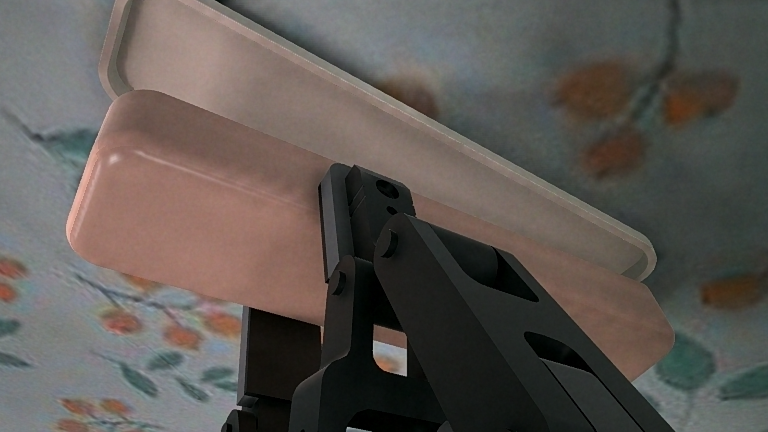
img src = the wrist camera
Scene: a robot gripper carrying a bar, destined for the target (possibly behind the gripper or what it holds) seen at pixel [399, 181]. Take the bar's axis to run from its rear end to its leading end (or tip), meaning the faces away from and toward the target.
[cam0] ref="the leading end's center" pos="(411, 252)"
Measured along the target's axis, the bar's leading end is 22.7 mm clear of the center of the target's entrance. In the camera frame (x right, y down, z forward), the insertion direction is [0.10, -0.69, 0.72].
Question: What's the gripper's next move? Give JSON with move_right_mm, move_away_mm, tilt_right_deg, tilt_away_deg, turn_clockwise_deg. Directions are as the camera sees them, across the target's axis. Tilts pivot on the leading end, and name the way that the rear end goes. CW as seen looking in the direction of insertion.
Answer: {"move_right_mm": -6.5, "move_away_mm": -9.9, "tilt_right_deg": -13, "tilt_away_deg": 4, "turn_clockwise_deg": -1}
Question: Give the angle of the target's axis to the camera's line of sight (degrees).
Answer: 40.5°
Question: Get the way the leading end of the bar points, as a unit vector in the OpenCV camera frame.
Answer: [-0.12, -0.65, 0.75]
